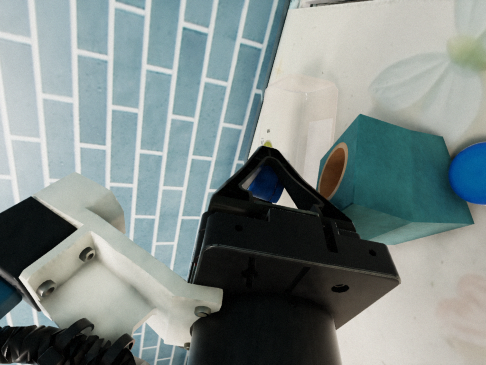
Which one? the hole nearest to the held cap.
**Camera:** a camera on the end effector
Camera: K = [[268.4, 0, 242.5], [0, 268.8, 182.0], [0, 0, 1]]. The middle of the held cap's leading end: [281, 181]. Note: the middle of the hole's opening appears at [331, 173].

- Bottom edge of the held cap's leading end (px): [275, 203]
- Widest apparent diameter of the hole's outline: 54 px
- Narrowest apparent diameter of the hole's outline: 18 px
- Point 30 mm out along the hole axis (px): [283, 158]
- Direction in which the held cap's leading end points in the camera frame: [0.96, 0.29, 0.03]
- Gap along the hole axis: 23.0 mm
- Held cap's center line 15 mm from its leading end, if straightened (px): [260, 175]
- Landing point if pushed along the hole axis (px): [314, 192]
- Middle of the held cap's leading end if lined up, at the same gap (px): [294, 161]

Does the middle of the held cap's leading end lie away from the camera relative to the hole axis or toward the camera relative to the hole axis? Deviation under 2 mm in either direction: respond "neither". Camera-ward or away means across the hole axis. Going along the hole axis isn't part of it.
Away

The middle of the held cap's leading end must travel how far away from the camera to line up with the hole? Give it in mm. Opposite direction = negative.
-20.6

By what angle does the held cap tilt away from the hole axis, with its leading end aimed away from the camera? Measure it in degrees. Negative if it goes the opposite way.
0
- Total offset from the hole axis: 25.2 mm
